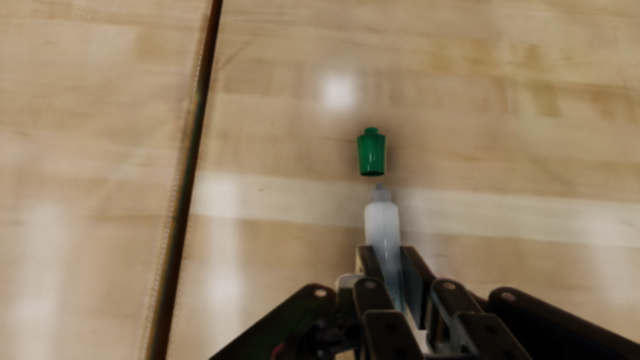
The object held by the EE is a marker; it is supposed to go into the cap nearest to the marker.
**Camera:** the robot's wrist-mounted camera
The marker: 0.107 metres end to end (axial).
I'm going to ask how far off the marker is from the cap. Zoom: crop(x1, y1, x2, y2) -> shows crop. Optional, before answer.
crop(340, 150, 480, 290)
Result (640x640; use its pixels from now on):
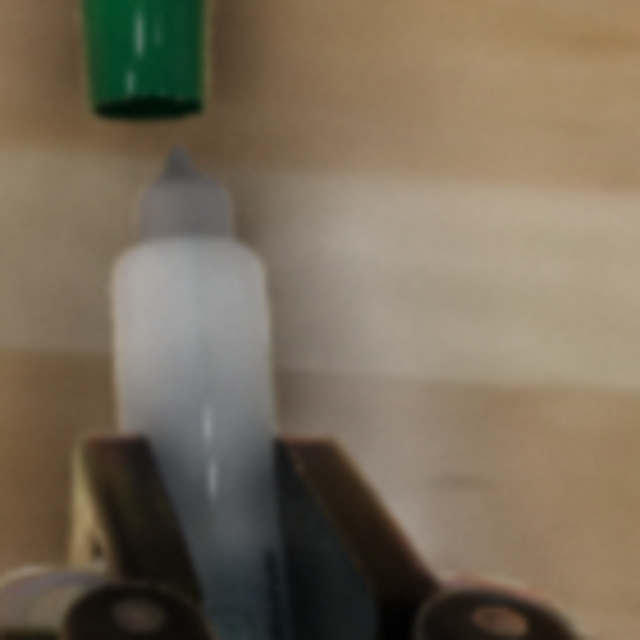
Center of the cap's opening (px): x=146, y=109
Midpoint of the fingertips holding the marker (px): x=200, y=514
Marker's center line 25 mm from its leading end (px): x=191, y=340
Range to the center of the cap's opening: 19.1 cm
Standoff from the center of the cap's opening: 5.8 mm
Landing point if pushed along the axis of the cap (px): x=176, y=99
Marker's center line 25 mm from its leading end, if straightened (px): x=183, y=350
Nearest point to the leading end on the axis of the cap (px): x=147, y=154

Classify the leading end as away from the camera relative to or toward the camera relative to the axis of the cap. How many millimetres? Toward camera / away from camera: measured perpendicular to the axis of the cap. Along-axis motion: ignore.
Unclear from this view: somewhere between 8.0 mm toward and 3.0 mm away. A closer look or another angle would help.

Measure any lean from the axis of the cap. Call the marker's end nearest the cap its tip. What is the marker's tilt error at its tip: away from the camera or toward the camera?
The tip is off by 14.4° away from the camera.

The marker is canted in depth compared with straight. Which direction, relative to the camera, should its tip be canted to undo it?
Toward the camera

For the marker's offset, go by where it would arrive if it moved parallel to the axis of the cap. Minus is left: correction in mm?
-3.7 mm

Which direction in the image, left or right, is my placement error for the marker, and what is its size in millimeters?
Right, 3.7 mm

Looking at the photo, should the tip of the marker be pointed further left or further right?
It should be pointed further right.

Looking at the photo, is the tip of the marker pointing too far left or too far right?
It's pointing too far left.
